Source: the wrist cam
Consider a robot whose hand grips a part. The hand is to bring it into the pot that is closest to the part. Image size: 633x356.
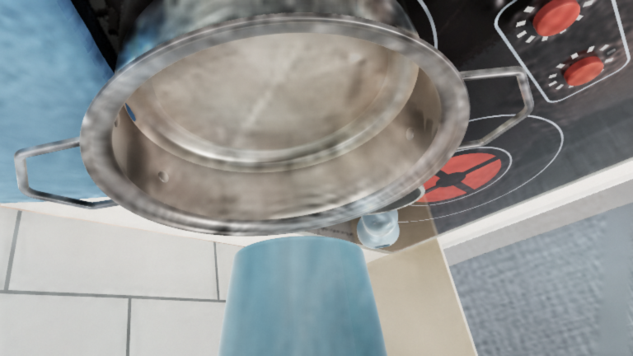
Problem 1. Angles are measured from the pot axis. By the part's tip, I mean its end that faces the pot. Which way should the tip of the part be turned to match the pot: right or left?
Left

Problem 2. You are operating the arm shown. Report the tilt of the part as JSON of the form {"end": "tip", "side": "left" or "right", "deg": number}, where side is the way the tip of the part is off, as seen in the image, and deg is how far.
{"end": "tip", "side": "right", "deg": 6}

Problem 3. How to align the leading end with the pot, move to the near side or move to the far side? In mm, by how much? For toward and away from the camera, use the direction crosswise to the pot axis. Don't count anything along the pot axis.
near side, 0.7 mm

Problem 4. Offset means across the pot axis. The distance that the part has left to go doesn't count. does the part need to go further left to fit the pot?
yes

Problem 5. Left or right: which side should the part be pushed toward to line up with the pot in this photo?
left
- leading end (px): (299,258)
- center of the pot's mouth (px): (282,164)
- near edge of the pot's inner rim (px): (261,26)
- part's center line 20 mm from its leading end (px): (302,345)
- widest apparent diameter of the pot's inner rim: 365 px
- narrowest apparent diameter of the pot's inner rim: 200 px
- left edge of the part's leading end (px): (233,261)
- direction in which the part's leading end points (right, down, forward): [-0.06, -0.88, 0.48]
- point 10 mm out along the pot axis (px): (286,197)
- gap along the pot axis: 26.7 mm
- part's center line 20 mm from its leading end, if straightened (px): (311,344)
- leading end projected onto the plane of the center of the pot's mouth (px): (285,165)
